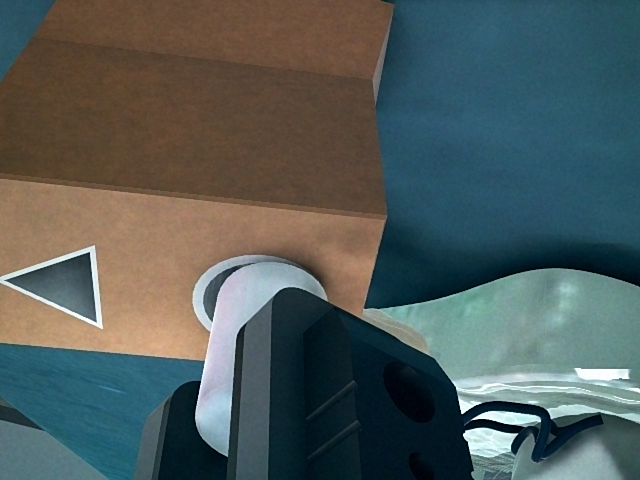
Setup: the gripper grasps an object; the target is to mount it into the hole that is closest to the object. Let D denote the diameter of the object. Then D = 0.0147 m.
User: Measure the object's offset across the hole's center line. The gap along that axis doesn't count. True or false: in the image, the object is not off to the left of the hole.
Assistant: True

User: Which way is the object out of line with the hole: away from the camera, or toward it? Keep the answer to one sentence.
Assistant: It is out of line toward the camera.
